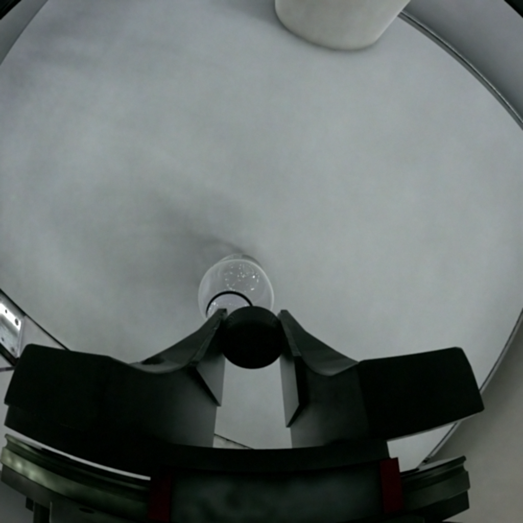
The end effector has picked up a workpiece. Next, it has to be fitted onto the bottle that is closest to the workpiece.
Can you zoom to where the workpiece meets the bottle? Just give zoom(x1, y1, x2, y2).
zoom(170, 270, 310, 410)
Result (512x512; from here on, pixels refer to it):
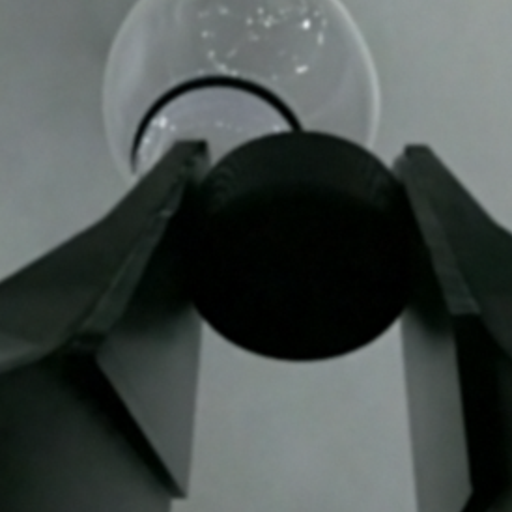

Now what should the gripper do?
Tilt the workpiece's tail end 14° toward the camera, pivoting on its leading end. Move the workpiece 13.4 mm left and 3.8 mm away from the camera. Then slide it straight on.

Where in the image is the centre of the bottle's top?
[213, 192]

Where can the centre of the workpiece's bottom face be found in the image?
[300, 221]

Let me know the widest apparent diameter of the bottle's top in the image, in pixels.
160 px

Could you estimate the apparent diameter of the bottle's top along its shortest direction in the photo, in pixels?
146 px

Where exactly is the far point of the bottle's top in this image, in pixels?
[203, 264]

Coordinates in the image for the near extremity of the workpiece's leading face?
[317, 130]

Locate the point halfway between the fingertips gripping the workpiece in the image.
[301, 130]

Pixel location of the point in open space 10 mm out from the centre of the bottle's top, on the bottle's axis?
[206, 215]

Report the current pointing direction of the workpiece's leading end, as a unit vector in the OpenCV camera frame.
[-0.01, -0.36, 0.93]

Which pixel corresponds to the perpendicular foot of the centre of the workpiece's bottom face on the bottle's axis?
[202, 231]
